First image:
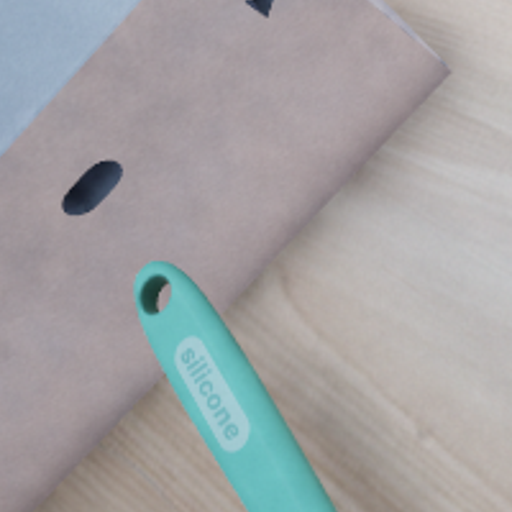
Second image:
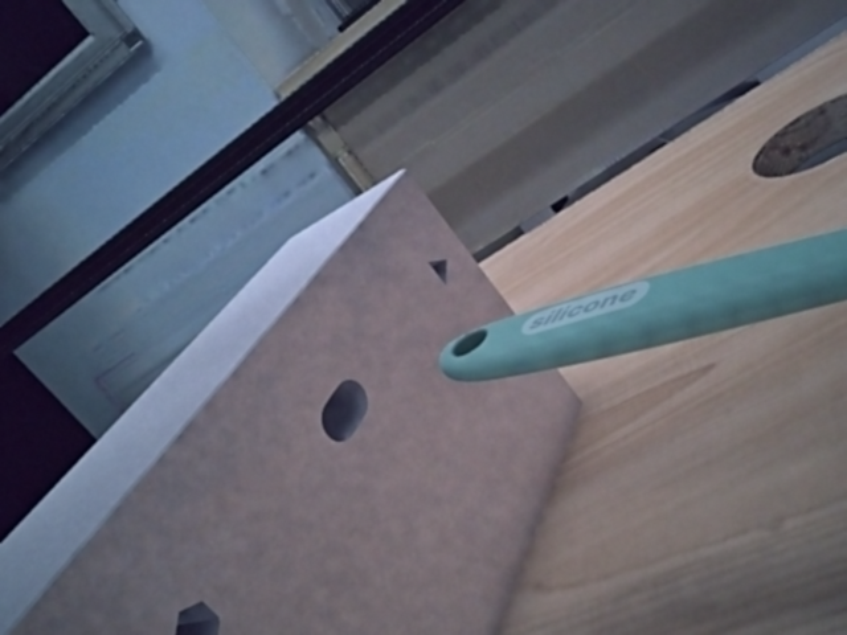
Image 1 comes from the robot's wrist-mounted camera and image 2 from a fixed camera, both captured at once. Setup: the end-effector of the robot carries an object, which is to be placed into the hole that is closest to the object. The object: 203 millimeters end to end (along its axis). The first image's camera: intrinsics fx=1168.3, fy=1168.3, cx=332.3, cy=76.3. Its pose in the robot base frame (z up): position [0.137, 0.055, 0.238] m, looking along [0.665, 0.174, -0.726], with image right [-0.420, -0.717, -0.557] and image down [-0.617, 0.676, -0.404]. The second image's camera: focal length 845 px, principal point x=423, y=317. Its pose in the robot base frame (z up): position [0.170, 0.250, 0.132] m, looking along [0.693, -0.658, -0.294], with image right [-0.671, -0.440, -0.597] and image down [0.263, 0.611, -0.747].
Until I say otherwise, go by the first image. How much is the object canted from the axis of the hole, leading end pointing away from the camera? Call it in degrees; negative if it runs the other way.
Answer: -5.8

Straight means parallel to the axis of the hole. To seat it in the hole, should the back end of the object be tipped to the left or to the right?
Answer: left

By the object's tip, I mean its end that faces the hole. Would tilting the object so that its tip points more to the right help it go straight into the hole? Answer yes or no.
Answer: yes

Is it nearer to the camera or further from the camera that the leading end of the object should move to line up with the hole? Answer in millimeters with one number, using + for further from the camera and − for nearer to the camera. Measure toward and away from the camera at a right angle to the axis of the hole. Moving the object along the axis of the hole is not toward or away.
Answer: +1.9

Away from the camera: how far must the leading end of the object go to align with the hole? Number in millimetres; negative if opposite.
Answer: +1.9

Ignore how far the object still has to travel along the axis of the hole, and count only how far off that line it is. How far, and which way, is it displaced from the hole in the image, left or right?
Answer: 1.8 mm right
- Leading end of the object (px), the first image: x=146, y=268
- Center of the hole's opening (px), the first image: x=92, y=188
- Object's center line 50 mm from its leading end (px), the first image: x=271, y=474
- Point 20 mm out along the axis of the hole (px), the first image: x=125, y=249
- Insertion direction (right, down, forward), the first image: [-0.48, -0.56, 0.68]
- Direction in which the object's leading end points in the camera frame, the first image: [-0.52, -0.61, 0.60]
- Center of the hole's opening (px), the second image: x=345, y=410
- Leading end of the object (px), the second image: x=444, y=362
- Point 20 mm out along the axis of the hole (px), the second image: x=411, y=385
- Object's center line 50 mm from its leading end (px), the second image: x=693, y=300
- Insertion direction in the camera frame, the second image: [-0.70, 0.31, 0.64]
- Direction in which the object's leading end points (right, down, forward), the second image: [-0.76, 0.22, 0.61]
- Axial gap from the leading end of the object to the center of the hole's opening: 28.5 mm
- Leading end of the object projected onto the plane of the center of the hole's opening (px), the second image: x=348, y=399
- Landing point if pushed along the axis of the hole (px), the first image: x=97, y=178

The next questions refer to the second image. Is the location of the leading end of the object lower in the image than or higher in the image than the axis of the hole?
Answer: Higher

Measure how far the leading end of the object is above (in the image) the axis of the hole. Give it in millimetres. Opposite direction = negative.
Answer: +1.9

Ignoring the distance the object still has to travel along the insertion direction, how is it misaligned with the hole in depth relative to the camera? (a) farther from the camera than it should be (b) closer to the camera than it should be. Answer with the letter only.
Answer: a

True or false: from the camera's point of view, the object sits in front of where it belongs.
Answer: False
